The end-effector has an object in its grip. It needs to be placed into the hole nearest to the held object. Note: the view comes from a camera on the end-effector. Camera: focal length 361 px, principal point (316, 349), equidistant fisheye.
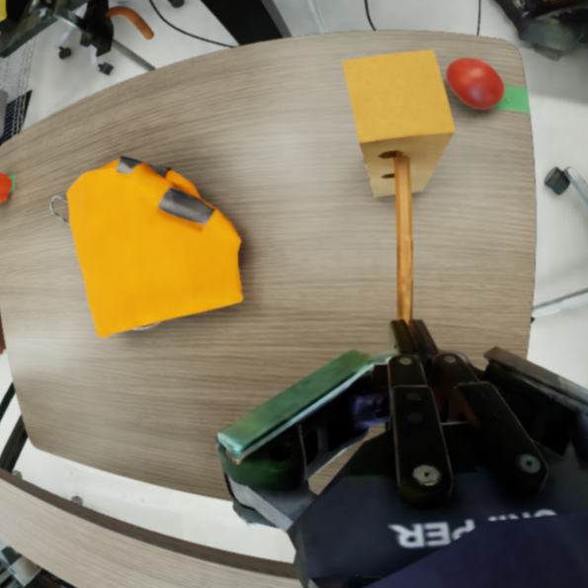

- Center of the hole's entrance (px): (390, 154)
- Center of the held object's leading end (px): (401, 156)
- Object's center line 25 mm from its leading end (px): (404, 208)
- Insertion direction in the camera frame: [-0.16, -0.96, -0.23]
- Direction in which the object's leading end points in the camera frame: [-0.04, -0.96, -0.28]
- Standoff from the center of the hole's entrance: 0 mm
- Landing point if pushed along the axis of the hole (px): (401, 155)
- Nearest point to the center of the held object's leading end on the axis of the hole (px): (391, 155)
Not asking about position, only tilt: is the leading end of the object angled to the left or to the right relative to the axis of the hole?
Right
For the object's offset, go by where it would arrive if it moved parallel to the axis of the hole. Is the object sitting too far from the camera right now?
Yes
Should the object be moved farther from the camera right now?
No
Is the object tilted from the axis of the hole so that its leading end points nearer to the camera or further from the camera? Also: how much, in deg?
1° nearer
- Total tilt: 7°
